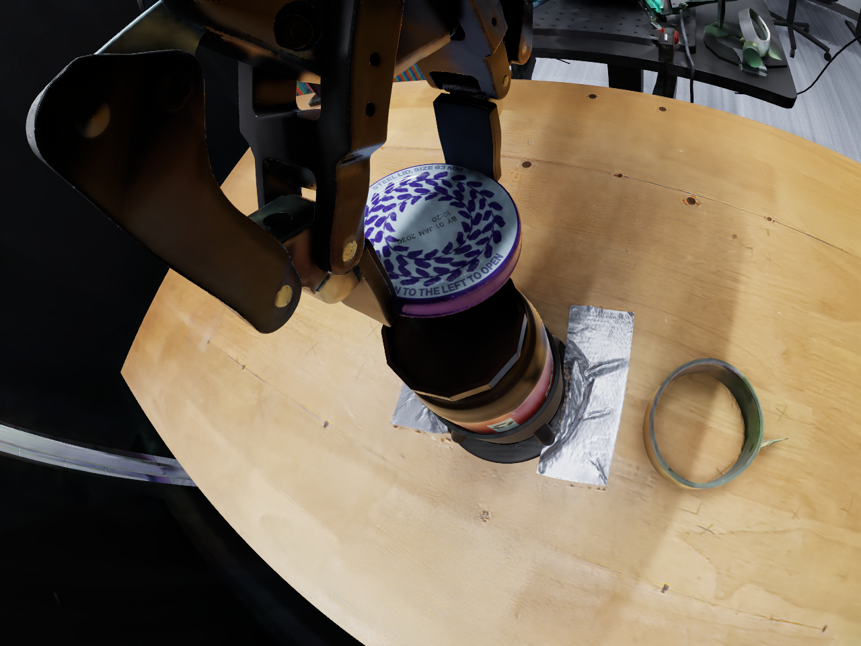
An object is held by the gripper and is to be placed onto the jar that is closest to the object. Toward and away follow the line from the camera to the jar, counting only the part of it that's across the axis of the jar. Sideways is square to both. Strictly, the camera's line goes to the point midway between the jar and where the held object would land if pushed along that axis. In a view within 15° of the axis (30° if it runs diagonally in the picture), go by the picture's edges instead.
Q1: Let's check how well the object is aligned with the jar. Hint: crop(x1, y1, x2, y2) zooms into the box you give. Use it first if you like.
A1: crop(250, 70, 680, 500)
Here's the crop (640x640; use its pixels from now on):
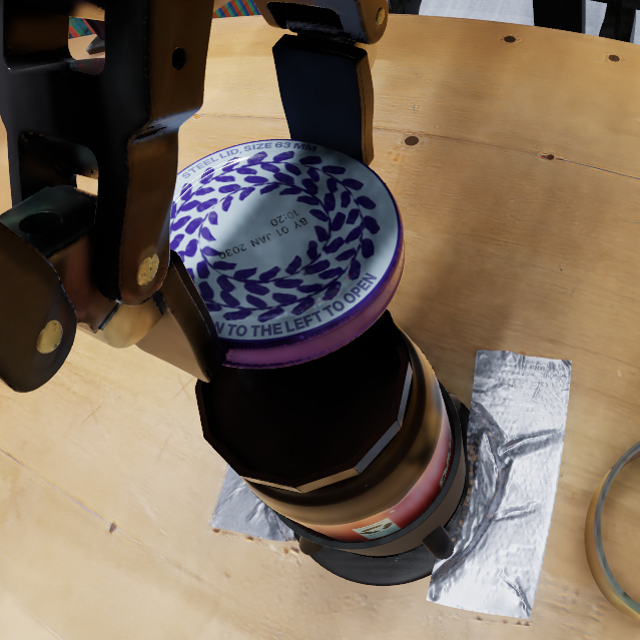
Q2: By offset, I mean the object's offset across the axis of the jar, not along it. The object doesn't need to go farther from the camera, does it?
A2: No, it doesn't.
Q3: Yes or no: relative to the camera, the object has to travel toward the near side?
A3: Yes
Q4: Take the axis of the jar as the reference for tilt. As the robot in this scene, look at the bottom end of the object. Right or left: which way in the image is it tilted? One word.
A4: left
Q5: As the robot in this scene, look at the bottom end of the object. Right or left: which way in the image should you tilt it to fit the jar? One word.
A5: right
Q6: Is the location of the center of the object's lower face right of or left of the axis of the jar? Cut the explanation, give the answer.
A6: right
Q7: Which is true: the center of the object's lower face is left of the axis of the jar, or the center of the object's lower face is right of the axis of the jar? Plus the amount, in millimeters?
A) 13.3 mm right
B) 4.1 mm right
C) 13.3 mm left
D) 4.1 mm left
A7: A
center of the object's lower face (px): (268, 250)
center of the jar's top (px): (295, 375)
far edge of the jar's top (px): (245, 301)
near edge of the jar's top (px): (356, 464)
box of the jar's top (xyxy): [195, 279, 406, 485]
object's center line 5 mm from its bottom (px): (265, 237)
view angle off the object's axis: 40°
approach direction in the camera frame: [0.36, 0.37, 0.86]
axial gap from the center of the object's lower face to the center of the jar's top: 25.6 mm
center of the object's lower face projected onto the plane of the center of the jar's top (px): (301, 300)
